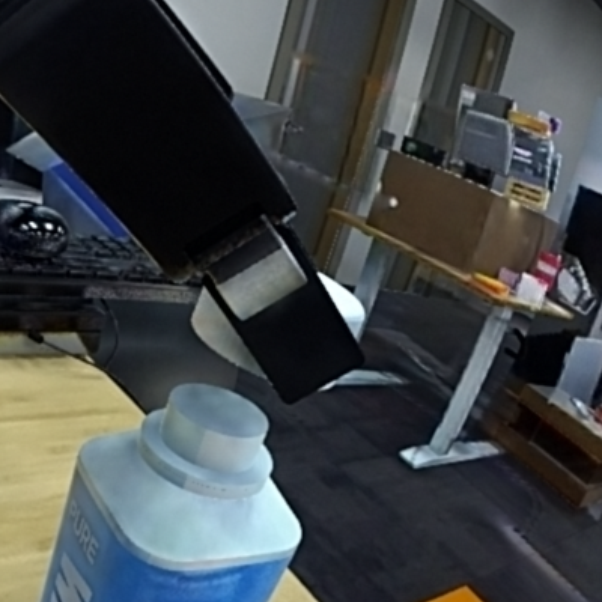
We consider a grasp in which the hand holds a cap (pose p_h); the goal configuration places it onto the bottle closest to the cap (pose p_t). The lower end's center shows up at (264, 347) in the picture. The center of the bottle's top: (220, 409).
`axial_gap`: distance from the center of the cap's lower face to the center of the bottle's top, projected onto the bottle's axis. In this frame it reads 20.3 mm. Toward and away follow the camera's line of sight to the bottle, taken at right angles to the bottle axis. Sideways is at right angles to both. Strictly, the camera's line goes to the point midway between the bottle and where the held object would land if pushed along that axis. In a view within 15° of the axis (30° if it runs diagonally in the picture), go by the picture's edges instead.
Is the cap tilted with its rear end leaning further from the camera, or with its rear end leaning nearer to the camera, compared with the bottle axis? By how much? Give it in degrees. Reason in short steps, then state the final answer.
If it were straight, the cap would be seen about 71° from end-on
It's seen about 71° from end-on
Its rear end leans 71 - 71 = 0°
=> 0 degrees
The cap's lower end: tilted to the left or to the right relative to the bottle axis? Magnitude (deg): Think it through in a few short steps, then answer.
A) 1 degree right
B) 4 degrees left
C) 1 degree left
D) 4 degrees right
Lower end at (264, 347)
10 mm back along its center line: (278, 313)
If it were straight, that would be at (276, 312)
The difference has a component of 2.8 px to the right
At about 3.93 px/mm, that's 2.8 / 3.93 = 0.7 mm
Its rear end leans asin(0.7 / 10) = 4° that way, so its lower end points to the left
=> B
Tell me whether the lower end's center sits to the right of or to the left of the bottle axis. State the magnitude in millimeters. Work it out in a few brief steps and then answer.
Lower end at (264, 347), bottle at (220, 409)
Gap along the axis ≈ 20.3 mm
Pushed straight on, it lands at (240, 414)
Its miss has a component of 20.9 px to the right
Scale that way ≈ 3.68 px/mm
Offset = 20.9 / 3.68 = 5.7 mm
=> right, 5.7 mm
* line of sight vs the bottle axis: 65 degrees
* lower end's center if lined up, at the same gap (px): (243, 341)
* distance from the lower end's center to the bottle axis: 5.8 mm
